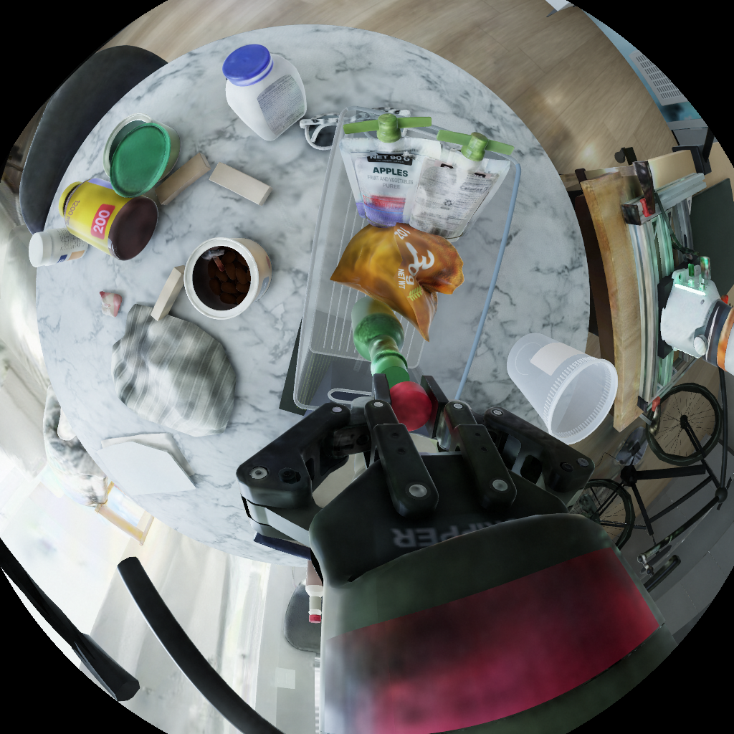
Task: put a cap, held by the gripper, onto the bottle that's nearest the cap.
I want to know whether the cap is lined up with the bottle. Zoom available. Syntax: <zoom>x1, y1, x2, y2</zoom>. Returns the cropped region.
<zoom>340, 330, 450, 440</zoom>
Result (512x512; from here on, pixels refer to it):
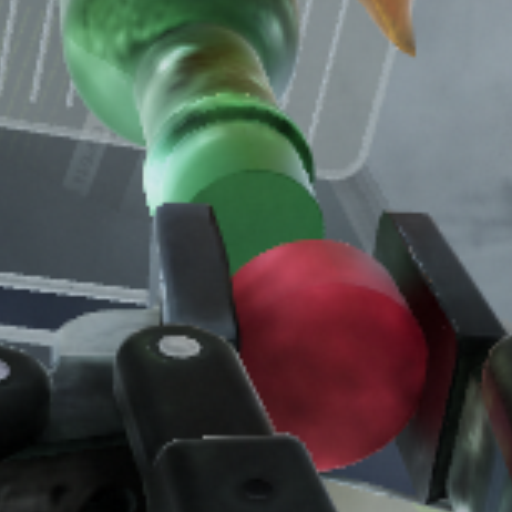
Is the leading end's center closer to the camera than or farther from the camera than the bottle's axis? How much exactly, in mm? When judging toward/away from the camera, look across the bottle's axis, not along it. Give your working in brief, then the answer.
Leading end at [305, 330], bottle at [250, 239]
Gap along the axis ≈ 27.4 mm
Pushed straight on, it lands at [268, 227]
Its miss has a component of 5.5 px closer to the camera
Scale that way ≈ 6.34 px/mm
Offset = 5.5 / 6.34 = 0.9 mm
=> closer, 0.9 mm
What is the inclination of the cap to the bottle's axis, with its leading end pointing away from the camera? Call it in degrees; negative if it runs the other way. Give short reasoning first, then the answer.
Leading end at [305, 330]
10 mm back along its center line: [322, 369]
If it were straight, that would be at [322, 375]
The difference has a component of 5.4 px closer to the camera
At about 7.15 px/mm, that's 5.4 / 7.15 = 0.8 mm
Its tail end leans asin(0.8 / 10) = 5° that way, so its leading end points farther from the camera
=> 5
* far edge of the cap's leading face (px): [333, 410]
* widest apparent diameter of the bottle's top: 153 px
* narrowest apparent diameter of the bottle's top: 133 px
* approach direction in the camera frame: [-0.07, -0.41, 0.91]
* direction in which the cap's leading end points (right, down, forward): [-0.07, -0.34, 0.94]
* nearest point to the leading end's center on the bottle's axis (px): [285, 343]
